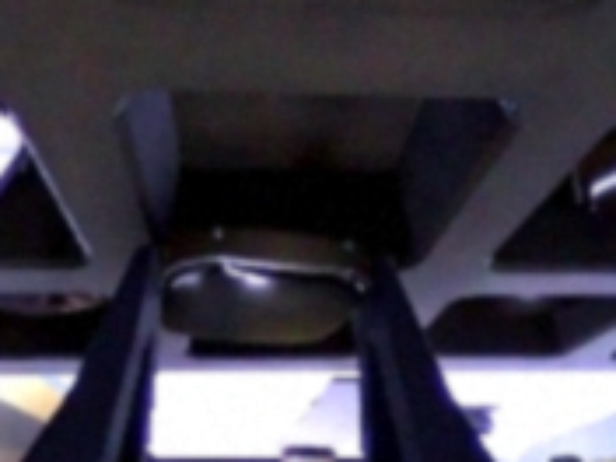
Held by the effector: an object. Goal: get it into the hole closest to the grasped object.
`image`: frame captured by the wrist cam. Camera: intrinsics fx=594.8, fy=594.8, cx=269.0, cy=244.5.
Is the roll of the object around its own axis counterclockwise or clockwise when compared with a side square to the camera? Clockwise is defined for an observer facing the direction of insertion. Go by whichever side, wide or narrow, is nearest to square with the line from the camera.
Clockwise
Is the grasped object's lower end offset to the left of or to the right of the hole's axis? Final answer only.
Left
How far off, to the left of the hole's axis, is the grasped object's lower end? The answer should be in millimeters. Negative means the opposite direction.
10
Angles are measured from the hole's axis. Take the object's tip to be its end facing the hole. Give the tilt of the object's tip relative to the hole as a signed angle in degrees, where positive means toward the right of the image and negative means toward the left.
+1.7°
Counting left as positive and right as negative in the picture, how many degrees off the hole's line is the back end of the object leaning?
1.7°
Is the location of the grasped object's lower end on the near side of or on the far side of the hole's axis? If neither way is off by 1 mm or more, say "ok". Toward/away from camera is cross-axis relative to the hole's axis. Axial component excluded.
Far side
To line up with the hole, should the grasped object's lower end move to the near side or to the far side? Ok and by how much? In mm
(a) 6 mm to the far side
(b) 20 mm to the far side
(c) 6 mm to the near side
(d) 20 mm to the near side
d
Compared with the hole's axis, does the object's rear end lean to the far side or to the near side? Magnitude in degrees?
0.9 degrees to the far side
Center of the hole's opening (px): (303, 205)
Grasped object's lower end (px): (257, 262)
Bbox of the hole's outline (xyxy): [108, 89, 538, 272]
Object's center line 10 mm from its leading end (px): (256, 305)
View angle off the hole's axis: 61.3 degrees
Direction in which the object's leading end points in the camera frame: [0.02, -0.91, 0.41]
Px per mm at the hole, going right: 5.2
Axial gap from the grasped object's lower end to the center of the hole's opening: 3 mm
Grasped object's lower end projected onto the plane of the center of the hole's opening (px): (257, 250)
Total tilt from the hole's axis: 1.9 degrees
